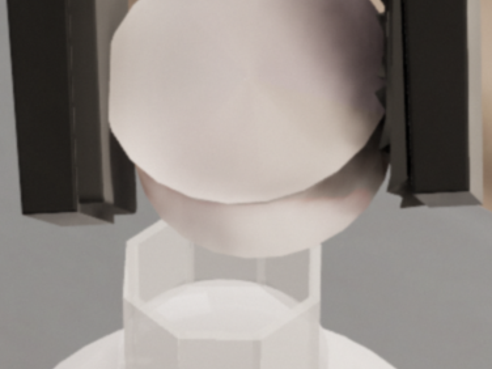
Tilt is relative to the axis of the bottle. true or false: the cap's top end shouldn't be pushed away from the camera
false
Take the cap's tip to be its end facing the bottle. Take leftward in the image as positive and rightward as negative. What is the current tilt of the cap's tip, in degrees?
-7°
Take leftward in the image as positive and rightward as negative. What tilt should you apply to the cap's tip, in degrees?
7°
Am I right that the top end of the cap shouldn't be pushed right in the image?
No
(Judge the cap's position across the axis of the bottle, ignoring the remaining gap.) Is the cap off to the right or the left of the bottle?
It's off to the right.
